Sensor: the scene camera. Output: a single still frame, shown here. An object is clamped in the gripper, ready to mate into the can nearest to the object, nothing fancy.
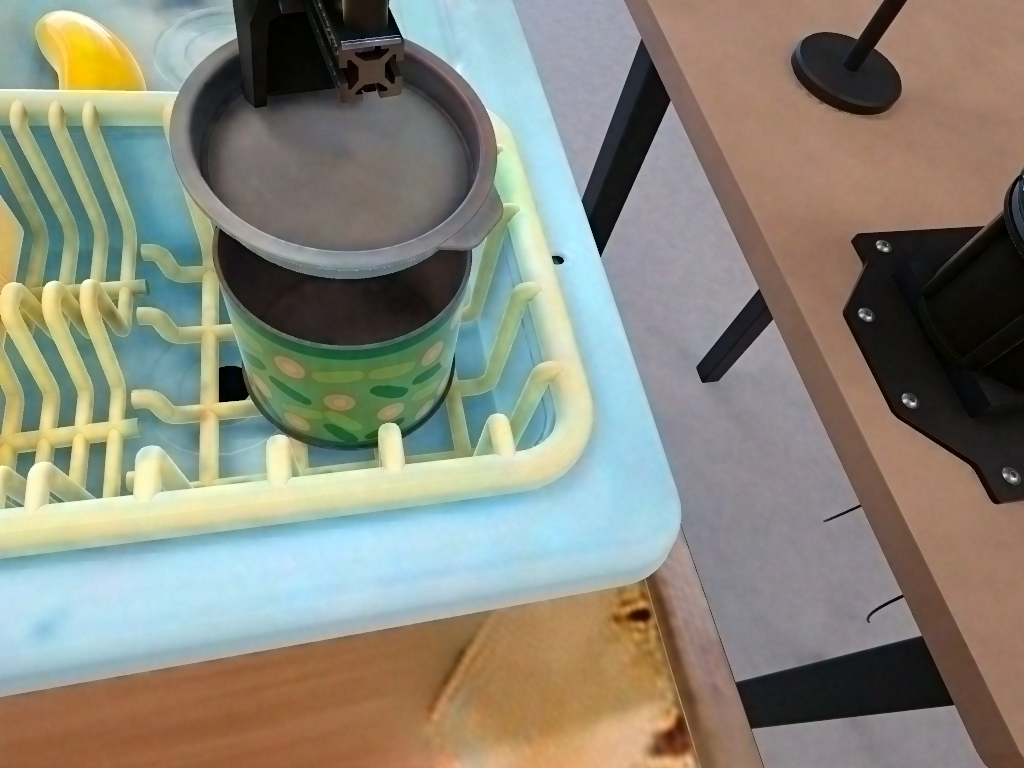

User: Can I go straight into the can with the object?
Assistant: Not yet. Swing the object's back end 5° farther from the camera, pivoting on its bottom. Then slide it straight in.
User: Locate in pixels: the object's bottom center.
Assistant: (342, 166)
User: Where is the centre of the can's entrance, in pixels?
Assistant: (347, 244)
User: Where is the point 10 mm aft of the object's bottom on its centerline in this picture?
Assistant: (341, 132)
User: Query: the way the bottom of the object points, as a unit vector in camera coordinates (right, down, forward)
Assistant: [-0.20, 0.41, 0.89]
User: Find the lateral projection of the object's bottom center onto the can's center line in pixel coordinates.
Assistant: (343, 165)
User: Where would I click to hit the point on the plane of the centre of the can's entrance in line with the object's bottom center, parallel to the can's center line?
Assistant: (346, 245)
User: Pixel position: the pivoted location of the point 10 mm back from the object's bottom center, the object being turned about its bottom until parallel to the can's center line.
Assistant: (340, 129)
